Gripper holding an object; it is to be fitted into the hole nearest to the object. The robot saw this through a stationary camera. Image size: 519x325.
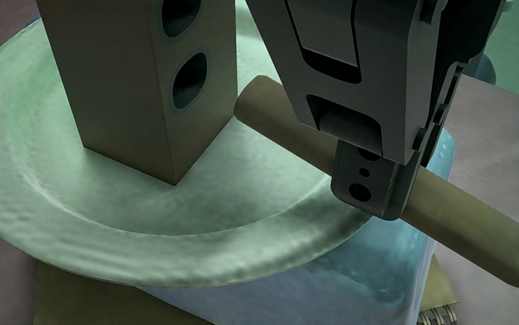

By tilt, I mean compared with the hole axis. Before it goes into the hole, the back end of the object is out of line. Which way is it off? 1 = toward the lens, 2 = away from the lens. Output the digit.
2

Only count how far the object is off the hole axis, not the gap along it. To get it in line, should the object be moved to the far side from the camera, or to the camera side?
To the far side from the camera, 1.3 mm.

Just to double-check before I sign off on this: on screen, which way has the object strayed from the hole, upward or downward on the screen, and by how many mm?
Upward, 1.9 mm

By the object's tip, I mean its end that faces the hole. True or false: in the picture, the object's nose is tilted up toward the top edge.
True
